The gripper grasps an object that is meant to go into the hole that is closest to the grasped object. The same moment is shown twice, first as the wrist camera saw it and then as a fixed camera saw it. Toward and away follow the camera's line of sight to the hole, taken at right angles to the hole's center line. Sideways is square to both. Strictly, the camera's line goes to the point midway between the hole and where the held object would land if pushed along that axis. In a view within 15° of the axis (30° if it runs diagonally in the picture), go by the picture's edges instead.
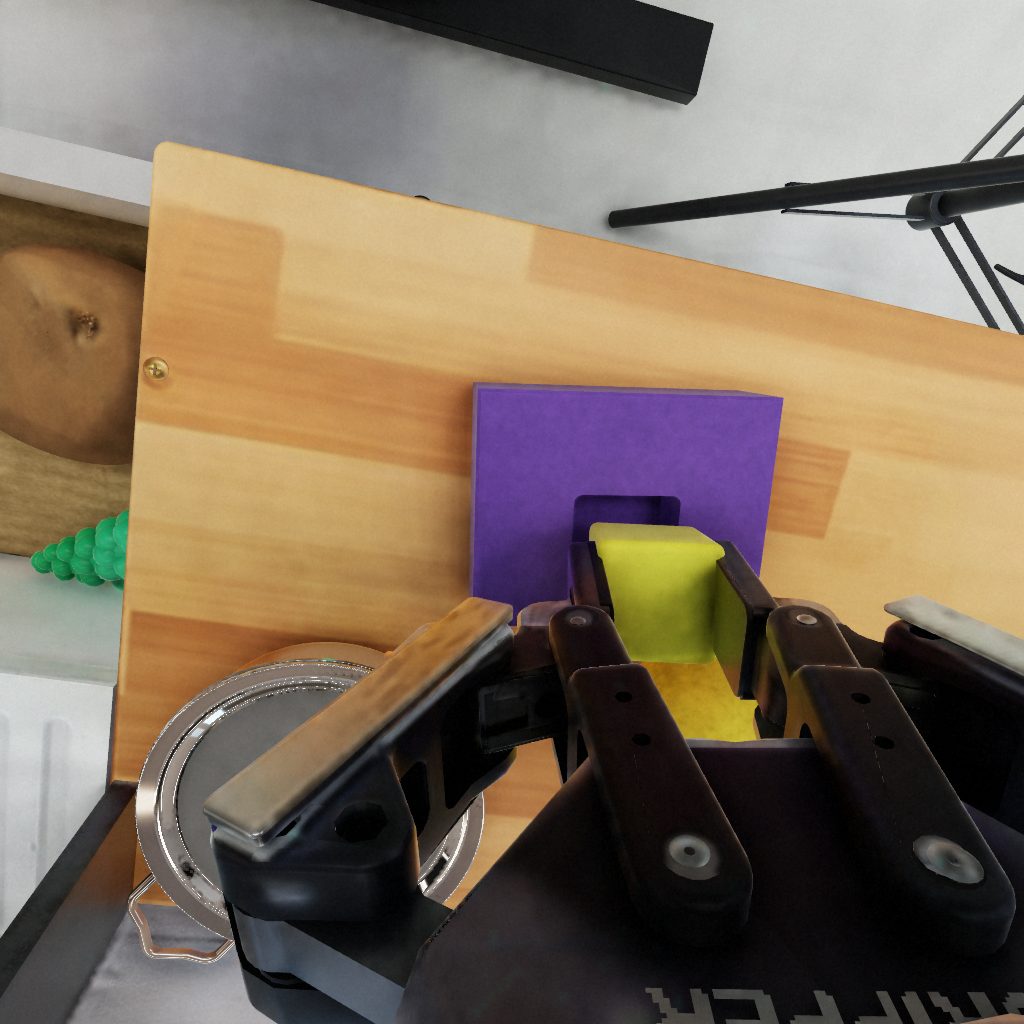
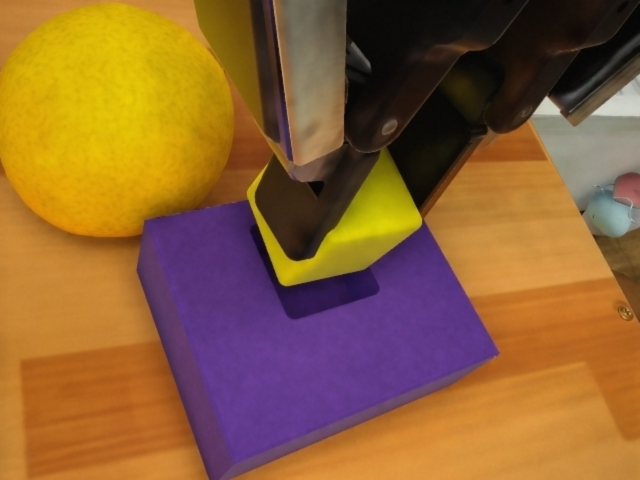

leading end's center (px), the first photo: [639, 575]
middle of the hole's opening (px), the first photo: [624, 547]
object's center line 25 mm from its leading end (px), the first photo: [655, 599]
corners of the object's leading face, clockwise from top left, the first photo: [589, 521], [696, 526], [687, 628], [583, 623]
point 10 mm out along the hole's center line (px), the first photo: [634, 559]
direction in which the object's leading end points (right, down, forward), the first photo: [0.03, -0.14, 0.99]
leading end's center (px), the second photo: [305, 232]
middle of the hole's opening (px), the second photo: [315, 259]
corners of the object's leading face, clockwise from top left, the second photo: [242, 191], [328, 182], [365, 270], [278, 289]
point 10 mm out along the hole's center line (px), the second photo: [327, 241]
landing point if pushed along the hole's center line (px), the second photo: [298, 244]
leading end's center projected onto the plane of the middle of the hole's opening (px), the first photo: [632, 567]
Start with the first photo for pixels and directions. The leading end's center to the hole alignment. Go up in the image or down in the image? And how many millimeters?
up, 6 mm
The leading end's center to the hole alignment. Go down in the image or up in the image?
up
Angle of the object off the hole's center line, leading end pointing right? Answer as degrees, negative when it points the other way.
7.5
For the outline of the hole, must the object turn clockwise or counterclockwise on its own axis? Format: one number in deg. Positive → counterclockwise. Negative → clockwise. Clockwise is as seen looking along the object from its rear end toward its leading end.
0.5
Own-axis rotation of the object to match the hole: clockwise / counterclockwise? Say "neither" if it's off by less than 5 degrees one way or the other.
neither
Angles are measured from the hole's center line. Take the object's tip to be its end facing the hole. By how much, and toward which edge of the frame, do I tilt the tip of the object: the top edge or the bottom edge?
6.5° toward the top edge
